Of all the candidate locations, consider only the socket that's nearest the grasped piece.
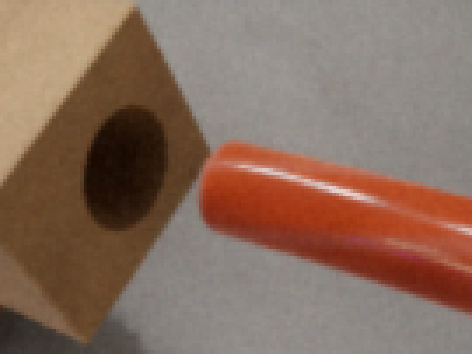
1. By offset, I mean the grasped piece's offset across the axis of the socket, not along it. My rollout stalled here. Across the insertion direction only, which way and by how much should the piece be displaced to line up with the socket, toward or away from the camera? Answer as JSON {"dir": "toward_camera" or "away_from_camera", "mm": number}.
{"dir": "away_from_camera", "mm": 2.1}
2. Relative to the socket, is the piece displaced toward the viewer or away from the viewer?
Toward the viewer
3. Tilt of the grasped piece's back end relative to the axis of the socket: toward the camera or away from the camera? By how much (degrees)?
2° toward
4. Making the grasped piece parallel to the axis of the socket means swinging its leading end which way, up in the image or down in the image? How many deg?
1° up
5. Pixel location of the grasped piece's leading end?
(223, 186)
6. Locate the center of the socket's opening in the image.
(128, 169)
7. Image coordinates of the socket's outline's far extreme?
(164, 178)
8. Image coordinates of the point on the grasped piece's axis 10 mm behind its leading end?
(318, 211)
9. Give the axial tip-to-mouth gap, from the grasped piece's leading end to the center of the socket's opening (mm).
12.9
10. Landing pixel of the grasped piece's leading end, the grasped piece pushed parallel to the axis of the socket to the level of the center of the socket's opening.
(117, 158)
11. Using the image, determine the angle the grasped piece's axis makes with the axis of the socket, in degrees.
2
